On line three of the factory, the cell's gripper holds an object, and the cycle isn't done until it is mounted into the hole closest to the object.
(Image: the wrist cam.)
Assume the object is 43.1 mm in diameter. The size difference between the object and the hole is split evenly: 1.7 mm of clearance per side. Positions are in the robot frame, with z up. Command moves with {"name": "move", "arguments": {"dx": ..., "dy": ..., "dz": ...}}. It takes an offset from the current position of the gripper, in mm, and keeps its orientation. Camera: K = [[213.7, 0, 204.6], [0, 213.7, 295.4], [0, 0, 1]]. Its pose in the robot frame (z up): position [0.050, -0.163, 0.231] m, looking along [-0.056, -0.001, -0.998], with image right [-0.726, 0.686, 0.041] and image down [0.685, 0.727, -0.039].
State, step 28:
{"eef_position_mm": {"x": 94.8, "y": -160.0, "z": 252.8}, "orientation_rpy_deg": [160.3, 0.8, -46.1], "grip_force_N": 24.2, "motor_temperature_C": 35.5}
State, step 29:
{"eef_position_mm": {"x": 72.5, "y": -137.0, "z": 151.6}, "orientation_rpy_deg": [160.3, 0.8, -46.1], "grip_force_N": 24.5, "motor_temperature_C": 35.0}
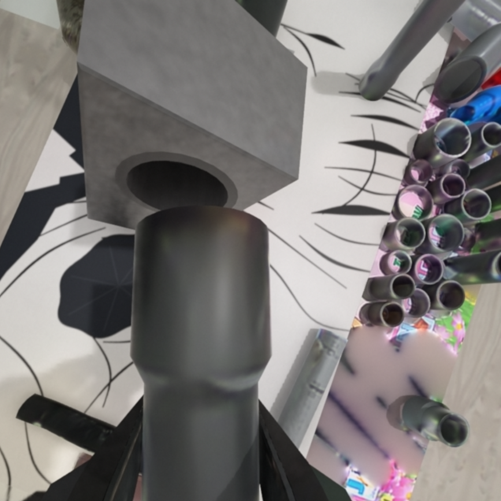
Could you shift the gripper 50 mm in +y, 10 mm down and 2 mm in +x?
{"name": "move", "arguments": {"dx": 2.0, "dy": 50.0, "dz": -10.0}}
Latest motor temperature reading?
35.0 C
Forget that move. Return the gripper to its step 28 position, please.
{"name": "move", "arguments": {"dx": 22.3, "dy": -23.0, "dz": 101.2}}
